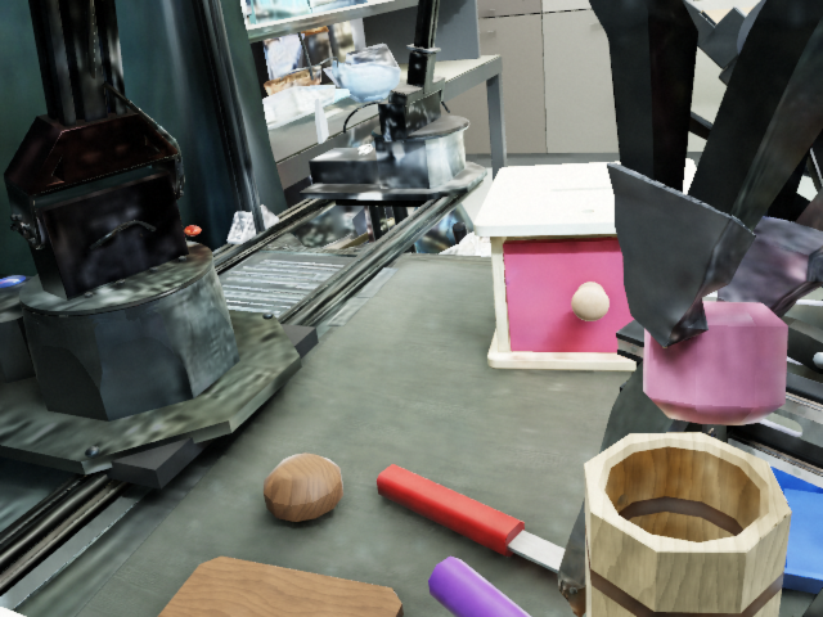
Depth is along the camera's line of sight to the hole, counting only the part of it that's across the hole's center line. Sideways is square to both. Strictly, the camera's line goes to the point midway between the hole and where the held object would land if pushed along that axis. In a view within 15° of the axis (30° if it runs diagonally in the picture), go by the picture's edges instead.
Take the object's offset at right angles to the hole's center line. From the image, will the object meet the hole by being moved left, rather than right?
Yes
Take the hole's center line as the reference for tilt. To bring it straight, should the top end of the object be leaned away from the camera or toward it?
Lean it 24 degrees toward the camera.
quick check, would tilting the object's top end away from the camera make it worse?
yes
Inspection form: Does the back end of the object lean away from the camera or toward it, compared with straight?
The back end leans 24° away from the camera.
